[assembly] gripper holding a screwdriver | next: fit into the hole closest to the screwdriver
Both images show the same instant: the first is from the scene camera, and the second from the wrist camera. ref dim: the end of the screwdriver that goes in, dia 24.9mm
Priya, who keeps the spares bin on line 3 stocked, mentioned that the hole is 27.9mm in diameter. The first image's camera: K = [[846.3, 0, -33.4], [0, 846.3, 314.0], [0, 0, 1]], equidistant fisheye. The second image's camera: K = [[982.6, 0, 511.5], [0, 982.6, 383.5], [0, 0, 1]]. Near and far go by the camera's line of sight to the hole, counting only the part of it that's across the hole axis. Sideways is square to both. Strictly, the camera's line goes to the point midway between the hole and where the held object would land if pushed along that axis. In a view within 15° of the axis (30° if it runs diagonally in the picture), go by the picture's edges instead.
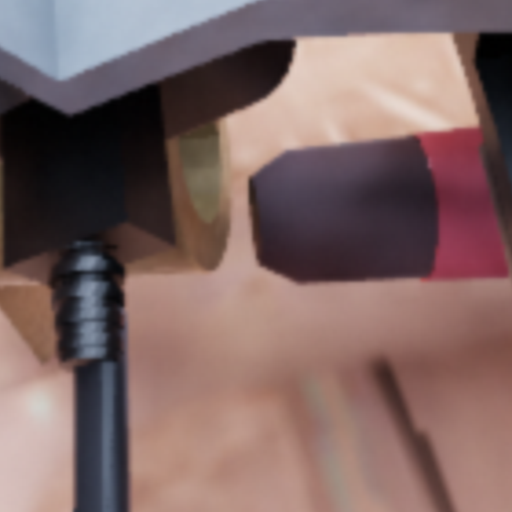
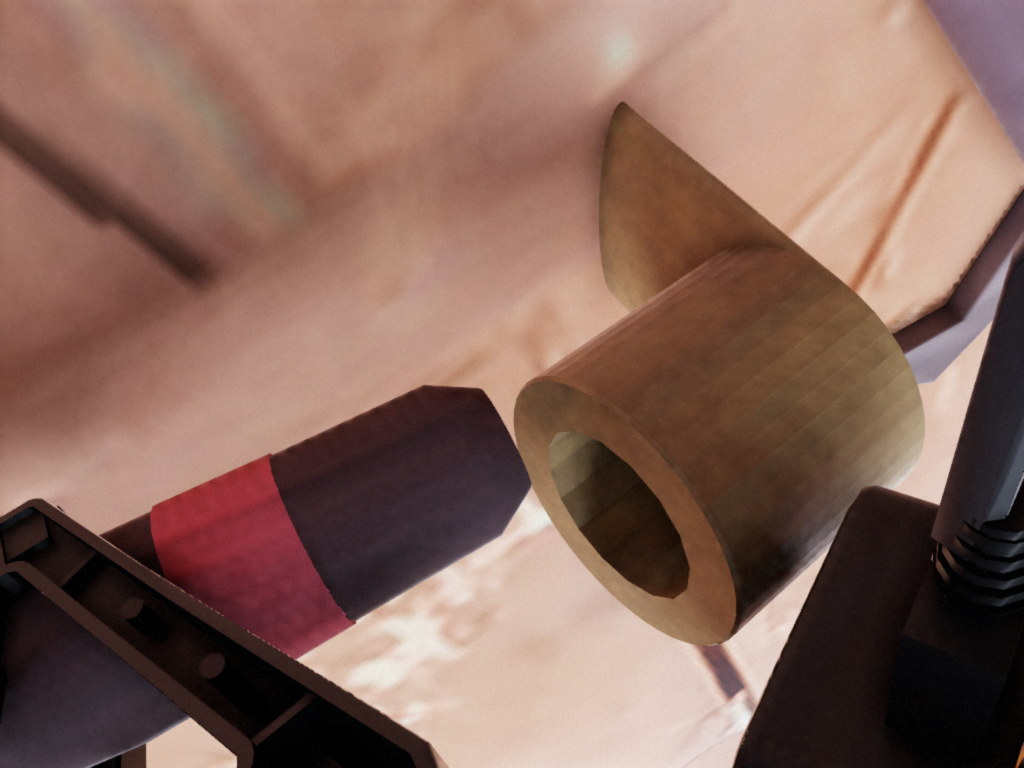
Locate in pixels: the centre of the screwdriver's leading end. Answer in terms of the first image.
(254, 220)

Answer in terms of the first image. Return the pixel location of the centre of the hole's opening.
(200, 138)

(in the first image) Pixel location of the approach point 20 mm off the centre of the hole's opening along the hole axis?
(318, 126)

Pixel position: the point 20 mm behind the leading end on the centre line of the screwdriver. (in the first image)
(363, 211)

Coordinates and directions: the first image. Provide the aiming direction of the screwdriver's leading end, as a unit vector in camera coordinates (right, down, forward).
[-0.97, 0.08, 0.24]

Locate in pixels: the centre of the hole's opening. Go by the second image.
(614, 515)

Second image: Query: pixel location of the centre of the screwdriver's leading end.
(505, 437)

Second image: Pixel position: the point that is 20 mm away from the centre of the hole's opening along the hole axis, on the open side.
(506, 600)

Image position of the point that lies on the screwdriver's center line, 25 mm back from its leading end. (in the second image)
(346, 520)

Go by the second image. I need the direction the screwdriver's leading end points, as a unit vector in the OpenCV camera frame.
[0.88, -0.45, 0.13]

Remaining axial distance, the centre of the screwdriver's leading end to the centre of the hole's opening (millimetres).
5.7 mm

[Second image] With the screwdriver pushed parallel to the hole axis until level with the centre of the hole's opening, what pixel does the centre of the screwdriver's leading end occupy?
(535, 416)

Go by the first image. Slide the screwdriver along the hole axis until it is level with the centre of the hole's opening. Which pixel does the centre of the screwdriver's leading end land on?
(223, 222)

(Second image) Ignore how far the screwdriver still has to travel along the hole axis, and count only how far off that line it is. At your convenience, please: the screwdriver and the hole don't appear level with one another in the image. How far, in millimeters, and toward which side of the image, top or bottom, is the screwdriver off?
Toward the top, 18.1 mm

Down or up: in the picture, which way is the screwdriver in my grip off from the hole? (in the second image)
up

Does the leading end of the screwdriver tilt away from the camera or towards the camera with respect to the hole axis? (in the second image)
towards

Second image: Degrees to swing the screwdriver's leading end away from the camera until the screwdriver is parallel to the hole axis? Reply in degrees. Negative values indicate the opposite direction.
+15

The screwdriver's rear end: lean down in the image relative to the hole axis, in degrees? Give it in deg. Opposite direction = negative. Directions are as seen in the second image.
-8

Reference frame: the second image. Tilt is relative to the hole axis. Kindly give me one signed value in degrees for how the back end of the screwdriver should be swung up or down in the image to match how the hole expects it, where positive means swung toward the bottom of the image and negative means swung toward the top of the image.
+8°

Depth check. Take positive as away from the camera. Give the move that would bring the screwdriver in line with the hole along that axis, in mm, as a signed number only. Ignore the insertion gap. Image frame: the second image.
-1.8

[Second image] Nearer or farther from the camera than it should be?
farther
